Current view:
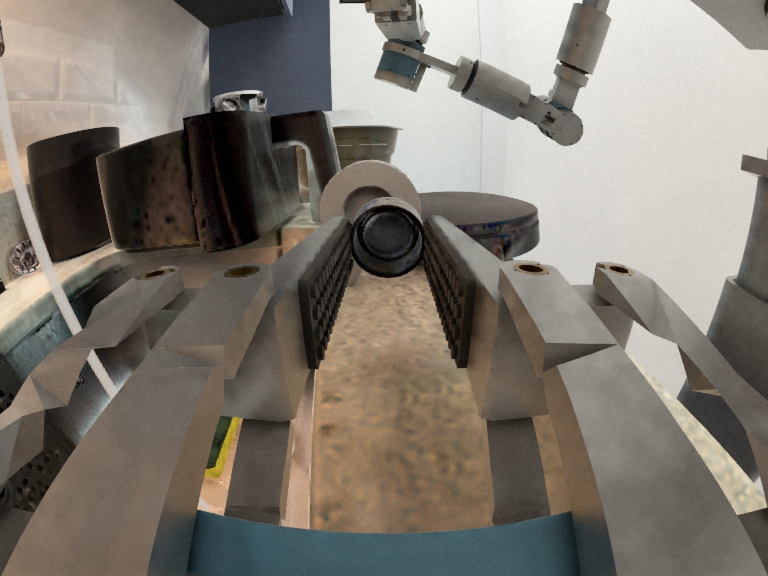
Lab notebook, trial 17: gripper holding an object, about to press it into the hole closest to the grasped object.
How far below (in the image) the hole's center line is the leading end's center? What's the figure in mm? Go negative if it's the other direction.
-2.8

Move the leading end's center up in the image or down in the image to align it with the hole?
down

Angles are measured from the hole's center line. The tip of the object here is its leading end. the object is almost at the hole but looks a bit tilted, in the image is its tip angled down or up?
its tip is angled up.

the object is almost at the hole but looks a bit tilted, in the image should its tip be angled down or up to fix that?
its tip should be angled down.

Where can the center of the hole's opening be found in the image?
(369, 212)

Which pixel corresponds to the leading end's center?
(387, 230)

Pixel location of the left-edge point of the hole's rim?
(342, 213)

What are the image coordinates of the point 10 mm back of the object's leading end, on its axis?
(387, 239)

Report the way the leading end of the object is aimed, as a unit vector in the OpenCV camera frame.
[0.01, -0.48, 0.88]

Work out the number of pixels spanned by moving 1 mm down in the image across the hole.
1.8

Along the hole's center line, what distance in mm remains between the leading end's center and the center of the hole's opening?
Hard to tell when looking along the axis: probably 33 to 53 mm. A look from the side would settle it.

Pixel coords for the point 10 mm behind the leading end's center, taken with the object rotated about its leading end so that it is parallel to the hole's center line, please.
(387, 237)

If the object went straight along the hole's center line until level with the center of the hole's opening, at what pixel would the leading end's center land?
(387, 207)
